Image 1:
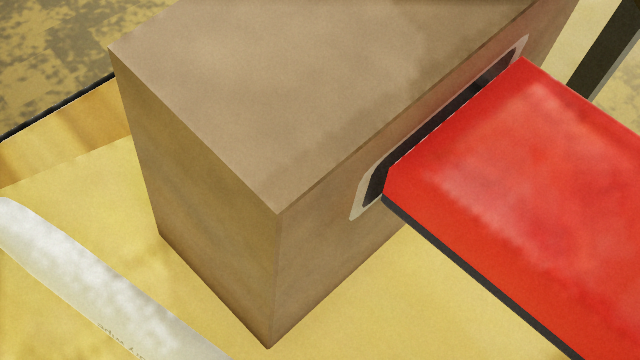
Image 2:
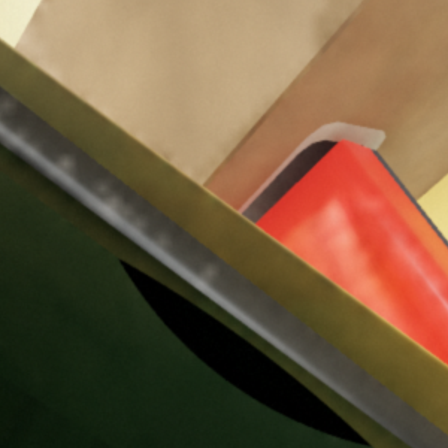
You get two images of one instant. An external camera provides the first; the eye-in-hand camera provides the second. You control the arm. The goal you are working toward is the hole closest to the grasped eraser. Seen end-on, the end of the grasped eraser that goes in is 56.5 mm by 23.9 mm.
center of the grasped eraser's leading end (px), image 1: [449, 126]
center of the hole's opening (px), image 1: [439, 127]
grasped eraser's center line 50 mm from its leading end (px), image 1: [600, 239]
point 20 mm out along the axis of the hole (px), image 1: [494, 174]
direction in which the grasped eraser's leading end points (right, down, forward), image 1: [-0.72, -0.61, 0.33]
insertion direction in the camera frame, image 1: [-0.70, -0.66, 0.28]
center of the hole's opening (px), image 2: [258, 231]
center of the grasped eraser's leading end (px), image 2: [272, 228]
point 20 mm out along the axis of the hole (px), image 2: [305, 301]
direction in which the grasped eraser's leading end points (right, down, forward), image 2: [-0.52, -0.79, 0.34]
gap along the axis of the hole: 1 mm
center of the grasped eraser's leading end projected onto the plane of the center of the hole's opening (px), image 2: [268, 223]
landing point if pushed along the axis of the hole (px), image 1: [446, 123]

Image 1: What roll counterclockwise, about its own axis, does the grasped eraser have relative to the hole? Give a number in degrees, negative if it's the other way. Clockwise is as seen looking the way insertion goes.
-3.4

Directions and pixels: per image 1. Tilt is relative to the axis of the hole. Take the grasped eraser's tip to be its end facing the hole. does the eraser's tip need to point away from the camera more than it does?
no

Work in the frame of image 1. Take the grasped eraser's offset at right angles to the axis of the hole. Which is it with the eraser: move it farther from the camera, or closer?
Move it closer to the camera, 3 mm.

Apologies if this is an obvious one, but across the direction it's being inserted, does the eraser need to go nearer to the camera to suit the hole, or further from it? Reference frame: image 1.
nearer

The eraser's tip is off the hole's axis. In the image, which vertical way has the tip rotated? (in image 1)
Down

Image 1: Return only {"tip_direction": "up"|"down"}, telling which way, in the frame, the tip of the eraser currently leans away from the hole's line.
{"tip_direction": "down"}
